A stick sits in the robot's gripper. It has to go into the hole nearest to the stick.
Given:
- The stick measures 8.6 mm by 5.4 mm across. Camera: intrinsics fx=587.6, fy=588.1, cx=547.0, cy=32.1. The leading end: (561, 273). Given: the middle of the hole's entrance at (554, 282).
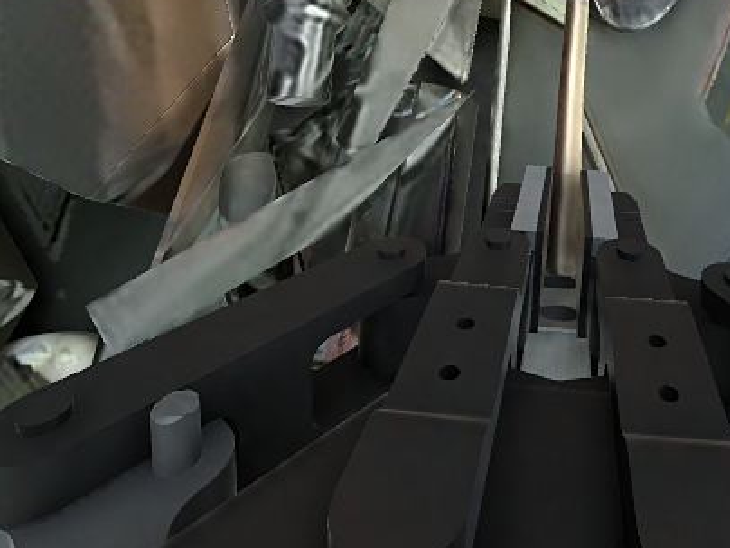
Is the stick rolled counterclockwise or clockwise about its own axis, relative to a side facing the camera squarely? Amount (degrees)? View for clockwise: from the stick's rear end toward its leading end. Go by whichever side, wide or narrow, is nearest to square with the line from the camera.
7° counterclockwise
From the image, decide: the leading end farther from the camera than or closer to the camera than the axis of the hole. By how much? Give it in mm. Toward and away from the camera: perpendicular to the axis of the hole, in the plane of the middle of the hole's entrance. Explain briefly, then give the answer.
Leading end at (561, 273), hole at (554, 282)
Gap along the axis ≈ 2.7 mm
Pushed straight in, it lands at (560, 284)
Its miss has a component of 2.3 px closer to the camera
Scale that way ≈ 1.26 px/mm
Offset = 2.3 / 1.26 = 1.8 mm
=> 1.8 mm closer
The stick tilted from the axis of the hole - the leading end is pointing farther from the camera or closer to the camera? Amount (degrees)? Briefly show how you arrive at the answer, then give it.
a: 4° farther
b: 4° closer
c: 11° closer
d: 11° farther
If it were straight, the stick would be seen about 74° from end-on
It's seen about 78° from end-on
Its rear end leans 78 - 74 = 4° farther from the camera, so its leading end points closer to the camera
=> b
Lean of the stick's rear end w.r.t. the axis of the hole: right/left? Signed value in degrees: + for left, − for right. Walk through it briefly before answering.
Leading end at (561, 273)
50 mm back along its center line: (573, 78)
If it were straight, that would be at (573, 77)
The difference has a component of 0.1 px right
At about 3.76 px/mm, that's 0.1 / 3.76 = 0.0 mm
Its rear end leans asin(0.0 / 50) = 0° that way
=> 0
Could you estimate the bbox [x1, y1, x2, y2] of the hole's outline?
[530, 275, 578, 288]
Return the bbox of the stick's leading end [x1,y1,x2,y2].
[544, 270, 578, 276]
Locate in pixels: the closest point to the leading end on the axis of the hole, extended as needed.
(555, 271)
